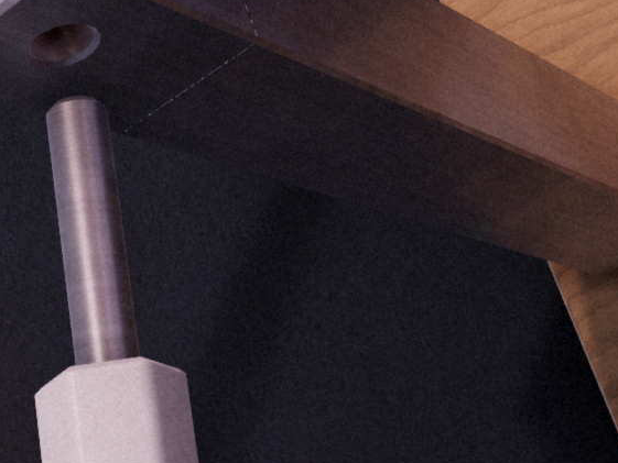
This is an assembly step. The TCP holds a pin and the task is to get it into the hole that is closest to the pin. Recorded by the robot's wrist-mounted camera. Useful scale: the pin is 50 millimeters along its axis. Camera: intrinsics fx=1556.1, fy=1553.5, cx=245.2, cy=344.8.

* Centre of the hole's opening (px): (62, 45)
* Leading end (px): (75, 105)
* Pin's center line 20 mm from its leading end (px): (99, 297)
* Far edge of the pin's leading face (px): (80, 118)
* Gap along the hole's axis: 4 mm
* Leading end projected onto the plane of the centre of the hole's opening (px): (65, 74)
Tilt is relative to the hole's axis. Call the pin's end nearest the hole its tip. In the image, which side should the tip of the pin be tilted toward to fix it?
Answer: Left
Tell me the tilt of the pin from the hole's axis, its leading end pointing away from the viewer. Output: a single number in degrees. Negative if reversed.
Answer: -1
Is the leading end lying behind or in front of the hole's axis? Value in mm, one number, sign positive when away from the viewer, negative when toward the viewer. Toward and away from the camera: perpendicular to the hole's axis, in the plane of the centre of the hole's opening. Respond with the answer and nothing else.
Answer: +6
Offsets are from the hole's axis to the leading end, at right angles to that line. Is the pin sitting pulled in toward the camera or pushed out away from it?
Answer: Pushed out away from the camera, 6 mm.
